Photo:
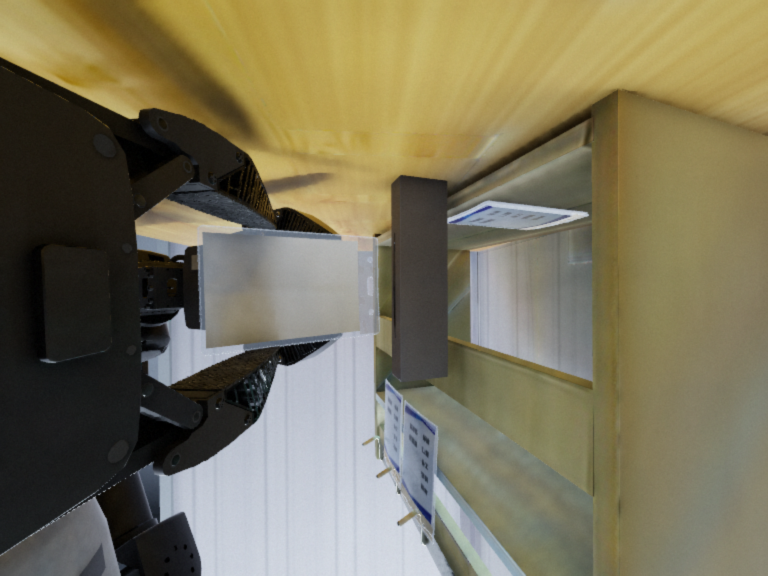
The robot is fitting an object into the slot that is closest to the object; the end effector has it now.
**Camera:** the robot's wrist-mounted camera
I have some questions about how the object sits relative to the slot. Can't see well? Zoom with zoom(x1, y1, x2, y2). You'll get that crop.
zoom(160, 80, 510, 430)
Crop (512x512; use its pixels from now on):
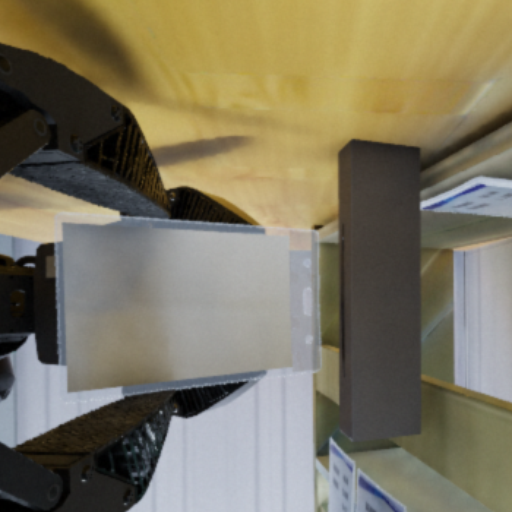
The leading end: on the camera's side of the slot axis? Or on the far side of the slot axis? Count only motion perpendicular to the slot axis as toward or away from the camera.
Camera's side
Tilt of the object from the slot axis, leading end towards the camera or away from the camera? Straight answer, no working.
Away
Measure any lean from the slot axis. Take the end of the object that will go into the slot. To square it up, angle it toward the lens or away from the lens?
Toward the lens
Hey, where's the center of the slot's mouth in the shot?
(342, 300)
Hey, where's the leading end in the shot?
(320, 300)
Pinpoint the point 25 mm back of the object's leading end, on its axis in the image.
(276, 302)
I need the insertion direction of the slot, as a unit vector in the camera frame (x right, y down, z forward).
[0.95, -0.01, 0.32]
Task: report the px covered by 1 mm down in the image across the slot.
1.7
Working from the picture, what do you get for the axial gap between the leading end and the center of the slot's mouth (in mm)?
21.0
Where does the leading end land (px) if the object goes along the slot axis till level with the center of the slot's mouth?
(356, 300)
